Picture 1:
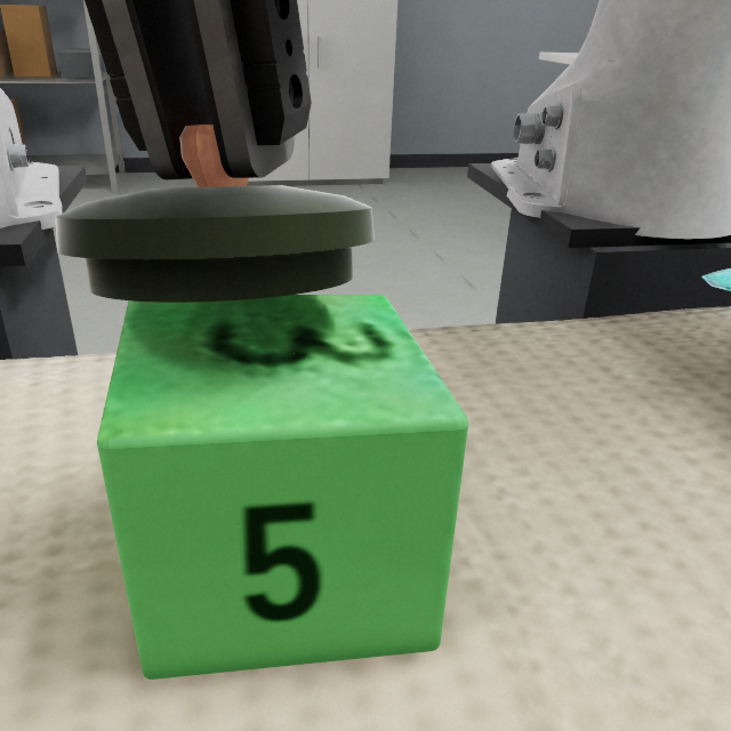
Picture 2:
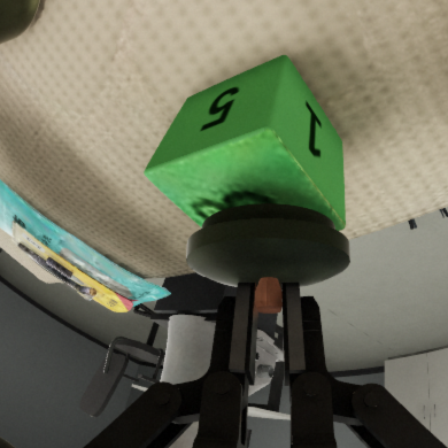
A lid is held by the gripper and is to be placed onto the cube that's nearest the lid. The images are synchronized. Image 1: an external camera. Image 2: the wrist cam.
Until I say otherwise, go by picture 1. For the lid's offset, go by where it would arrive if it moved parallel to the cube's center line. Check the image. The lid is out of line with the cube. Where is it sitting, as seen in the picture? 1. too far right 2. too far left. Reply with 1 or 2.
2
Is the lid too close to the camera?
No.
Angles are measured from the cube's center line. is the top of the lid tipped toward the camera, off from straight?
no
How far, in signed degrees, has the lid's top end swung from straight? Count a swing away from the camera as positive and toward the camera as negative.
+14°
